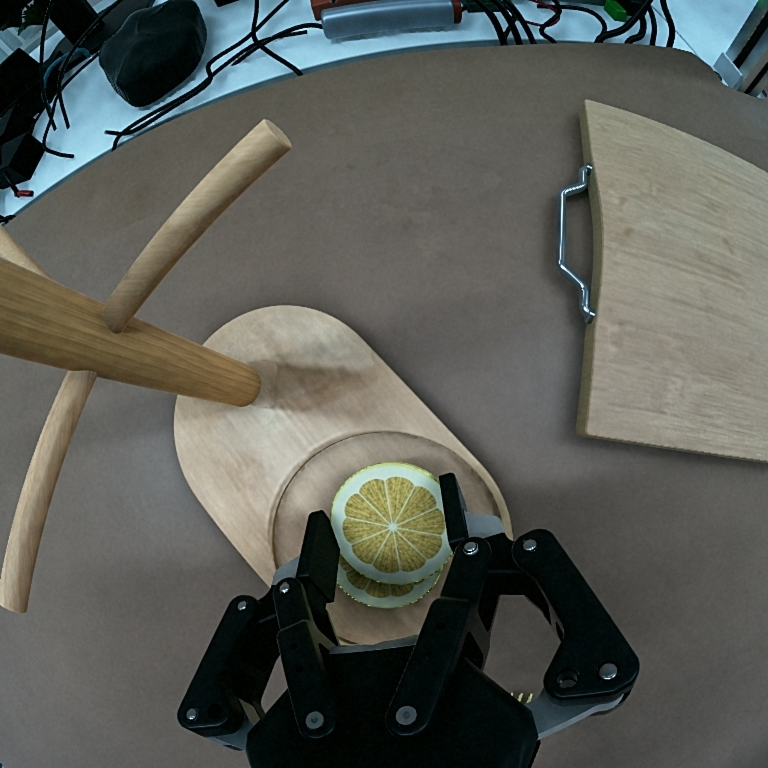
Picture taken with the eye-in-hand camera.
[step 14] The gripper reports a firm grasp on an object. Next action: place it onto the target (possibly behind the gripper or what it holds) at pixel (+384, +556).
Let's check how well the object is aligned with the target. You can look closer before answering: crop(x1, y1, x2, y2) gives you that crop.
crop(300, 340, 590, 630)
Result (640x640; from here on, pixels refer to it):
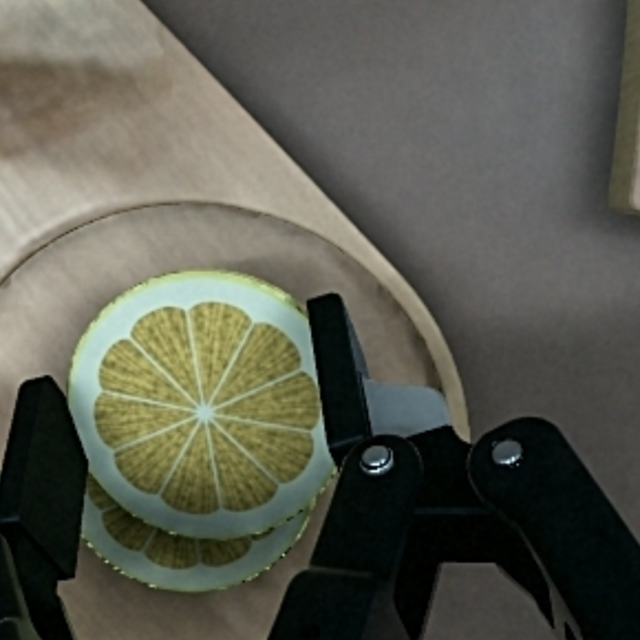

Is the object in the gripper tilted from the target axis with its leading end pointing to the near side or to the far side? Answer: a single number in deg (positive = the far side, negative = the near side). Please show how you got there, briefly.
If it were straight, the object would be seen about 13° from end-on
It's seen about 21° from end-on
Its rear end leans 21 - 13 = 8° to the far side, so its leading end points to the near side
Answer: -8

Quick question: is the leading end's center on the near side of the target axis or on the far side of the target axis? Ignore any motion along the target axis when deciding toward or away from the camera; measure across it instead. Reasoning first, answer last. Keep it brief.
Leading end at [208, 406], target at [186, 477]
Gap along the axis ≈ 13.1 mm
Pushed straight on, it lands at [213, 393]
Its miss has a component of 88.1 px to the near side
Scale that way ≈ 4.31 px/mm
Offset = 88.1 / 4.31 = 20.4 mm
Answer: near side
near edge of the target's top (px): [230, 358]
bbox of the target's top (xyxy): [59, 351, 316, 593]
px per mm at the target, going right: 4.5
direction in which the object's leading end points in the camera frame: [0.20, 0.02, 0.98]
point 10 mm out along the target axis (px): [181, 491]
